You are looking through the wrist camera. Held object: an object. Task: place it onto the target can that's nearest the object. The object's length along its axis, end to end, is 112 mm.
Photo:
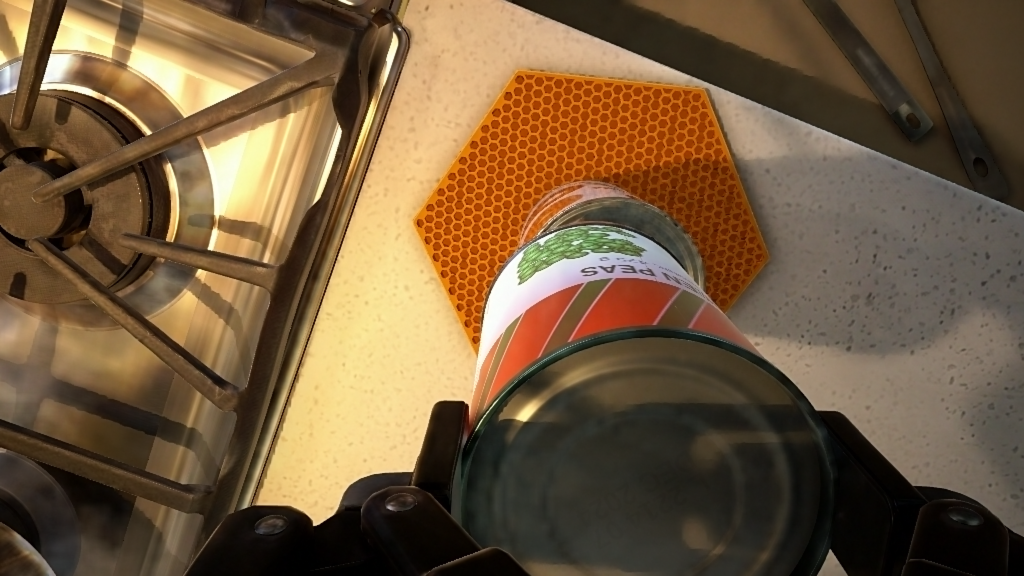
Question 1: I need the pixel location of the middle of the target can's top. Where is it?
(611, 291)
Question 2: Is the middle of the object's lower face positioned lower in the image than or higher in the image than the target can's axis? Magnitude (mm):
Lower, 5.3 mm
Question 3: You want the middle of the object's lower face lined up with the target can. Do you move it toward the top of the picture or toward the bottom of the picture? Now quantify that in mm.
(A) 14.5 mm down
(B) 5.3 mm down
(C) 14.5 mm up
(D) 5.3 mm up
D
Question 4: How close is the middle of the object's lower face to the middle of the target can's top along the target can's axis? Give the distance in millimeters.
Can't tell exactly from nearly end-on: about 14 to 44 mm. A side view would settle it.
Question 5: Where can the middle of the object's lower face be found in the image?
(590, 329)
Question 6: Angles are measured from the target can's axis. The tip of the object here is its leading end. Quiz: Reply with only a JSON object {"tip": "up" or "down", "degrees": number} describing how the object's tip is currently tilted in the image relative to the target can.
{"tip": "up", "degrees": 4}
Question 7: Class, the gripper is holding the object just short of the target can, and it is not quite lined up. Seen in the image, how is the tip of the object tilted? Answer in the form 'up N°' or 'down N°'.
up 4°
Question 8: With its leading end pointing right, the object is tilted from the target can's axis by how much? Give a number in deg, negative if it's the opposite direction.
0
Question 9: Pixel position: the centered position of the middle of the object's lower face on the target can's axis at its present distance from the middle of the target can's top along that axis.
(624, 314)
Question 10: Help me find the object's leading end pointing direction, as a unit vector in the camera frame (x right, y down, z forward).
[0.01, -0.26, 0.96]
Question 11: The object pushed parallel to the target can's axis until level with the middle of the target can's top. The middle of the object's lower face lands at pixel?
(582, 305)
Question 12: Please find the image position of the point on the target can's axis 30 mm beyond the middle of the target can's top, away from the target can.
(621, 309)
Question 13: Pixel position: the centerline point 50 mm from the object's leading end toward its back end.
(607, 387)
